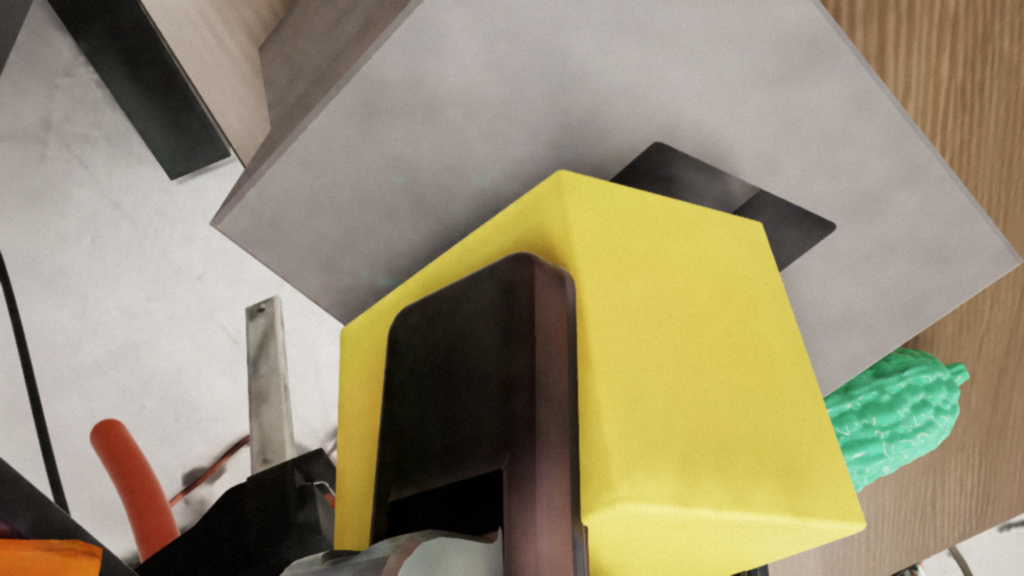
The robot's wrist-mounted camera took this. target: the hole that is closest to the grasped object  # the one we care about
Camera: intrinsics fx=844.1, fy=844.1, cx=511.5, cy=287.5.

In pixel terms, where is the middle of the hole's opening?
(639,275)
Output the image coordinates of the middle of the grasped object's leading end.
(542,278)
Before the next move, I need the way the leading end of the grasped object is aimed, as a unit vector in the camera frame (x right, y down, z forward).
[-0.11, -0.81, 0.58]
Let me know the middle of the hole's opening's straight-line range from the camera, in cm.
12.4 cm
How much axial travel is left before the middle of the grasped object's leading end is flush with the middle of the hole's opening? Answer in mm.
15 mm
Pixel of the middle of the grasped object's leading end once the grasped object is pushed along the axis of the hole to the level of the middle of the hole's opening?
(537,225)
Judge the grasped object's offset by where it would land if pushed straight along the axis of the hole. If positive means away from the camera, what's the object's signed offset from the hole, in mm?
-11 mm
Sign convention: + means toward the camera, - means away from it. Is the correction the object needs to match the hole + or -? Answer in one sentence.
The correction is -.
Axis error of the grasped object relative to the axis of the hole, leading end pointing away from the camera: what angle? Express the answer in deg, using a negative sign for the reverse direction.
-24
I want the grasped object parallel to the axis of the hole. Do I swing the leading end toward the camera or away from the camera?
Away
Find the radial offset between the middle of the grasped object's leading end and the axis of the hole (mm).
17 mm
